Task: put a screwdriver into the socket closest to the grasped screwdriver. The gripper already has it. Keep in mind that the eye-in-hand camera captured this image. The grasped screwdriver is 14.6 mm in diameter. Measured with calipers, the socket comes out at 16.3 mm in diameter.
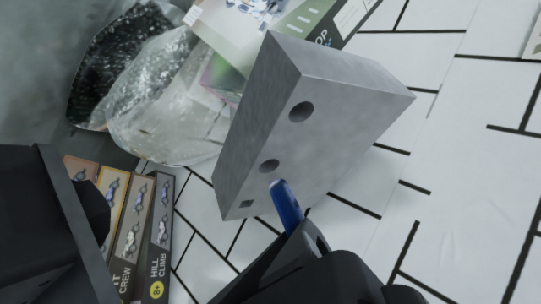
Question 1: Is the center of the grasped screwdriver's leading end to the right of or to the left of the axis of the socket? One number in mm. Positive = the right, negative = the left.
+0.1
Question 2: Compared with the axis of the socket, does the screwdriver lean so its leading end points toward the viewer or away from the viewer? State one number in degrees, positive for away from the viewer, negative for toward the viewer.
+1
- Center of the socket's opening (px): (268, 166)
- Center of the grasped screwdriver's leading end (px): (275, 181)
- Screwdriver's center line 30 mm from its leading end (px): (293, 220)
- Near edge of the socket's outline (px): (266, 160)
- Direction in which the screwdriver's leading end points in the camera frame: [-0.35, -0.73, 0.58]
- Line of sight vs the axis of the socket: 58°
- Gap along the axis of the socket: 12.3 mm
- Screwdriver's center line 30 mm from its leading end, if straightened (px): (293, 220)
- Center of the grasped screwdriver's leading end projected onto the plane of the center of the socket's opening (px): (269, 167)
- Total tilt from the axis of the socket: 1°
